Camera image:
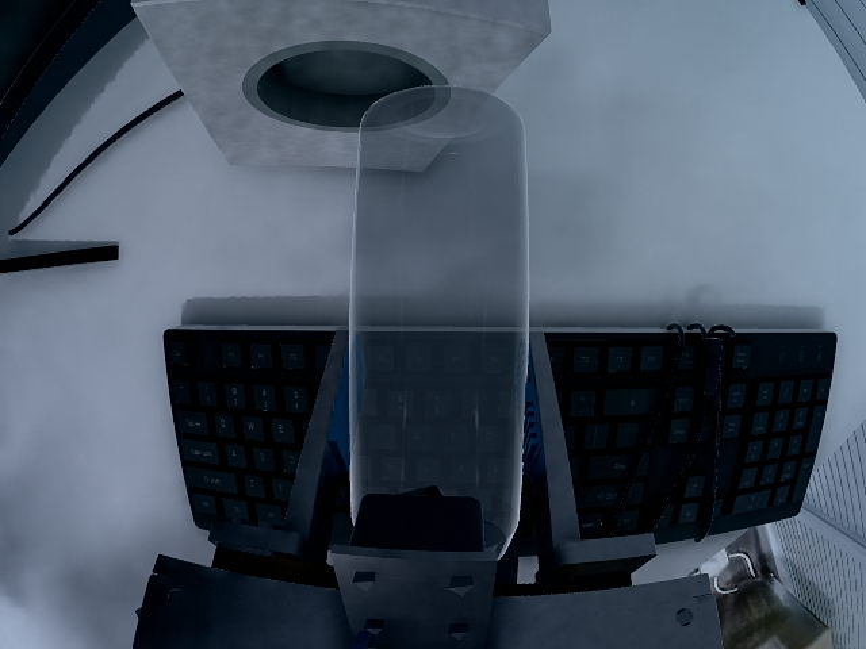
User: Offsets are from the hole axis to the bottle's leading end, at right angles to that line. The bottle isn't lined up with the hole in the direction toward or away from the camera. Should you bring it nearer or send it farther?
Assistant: Nearer

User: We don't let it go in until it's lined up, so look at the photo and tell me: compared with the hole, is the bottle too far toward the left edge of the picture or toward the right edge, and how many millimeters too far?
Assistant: Toward the right edge, 35.9 mm

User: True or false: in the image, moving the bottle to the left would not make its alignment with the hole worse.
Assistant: True

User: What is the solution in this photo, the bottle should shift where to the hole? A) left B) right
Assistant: A

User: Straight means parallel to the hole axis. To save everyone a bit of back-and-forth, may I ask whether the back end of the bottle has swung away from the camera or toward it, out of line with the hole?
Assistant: Toward

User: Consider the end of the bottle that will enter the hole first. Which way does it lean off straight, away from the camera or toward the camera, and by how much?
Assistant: Away from the camera, 2.9°
